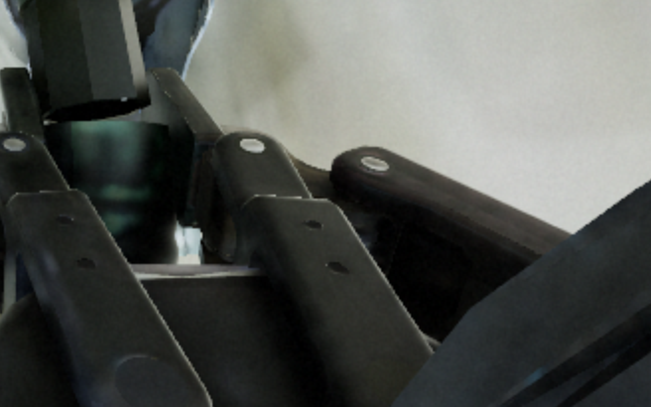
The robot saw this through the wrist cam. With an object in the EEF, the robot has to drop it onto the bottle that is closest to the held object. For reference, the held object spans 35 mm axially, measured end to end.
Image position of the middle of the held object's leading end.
(97, 128)
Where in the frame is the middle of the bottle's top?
(93, 112)
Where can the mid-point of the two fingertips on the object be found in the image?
(82, 104)
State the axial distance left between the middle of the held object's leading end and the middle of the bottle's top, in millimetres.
4 mm
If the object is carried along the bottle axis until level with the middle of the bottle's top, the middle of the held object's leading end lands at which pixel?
(94, 111)
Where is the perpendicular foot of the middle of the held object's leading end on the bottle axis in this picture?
(96, 129)
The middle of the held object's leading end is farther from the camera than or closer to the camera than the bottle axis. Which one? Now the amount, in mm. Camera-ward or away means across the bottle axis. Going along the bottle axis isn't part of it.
Can't tell exactly from this view: somewhere between 7 mm closer and 3 mm farther. A closer look or another angle would help.
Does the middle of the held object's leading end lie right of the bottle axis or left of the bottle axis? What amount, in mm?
0 mm
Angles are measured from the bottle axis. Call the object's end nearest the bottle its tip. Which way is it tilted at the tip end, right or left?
right
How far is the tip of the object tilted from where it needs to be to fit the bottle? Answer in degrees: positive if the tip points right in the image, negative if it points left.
+6.5°
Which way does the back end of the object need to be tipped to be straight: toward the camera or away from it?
The back end needs to be tipped toward the camera.
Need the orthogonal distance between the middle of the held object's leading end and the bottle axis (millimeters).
1 mm
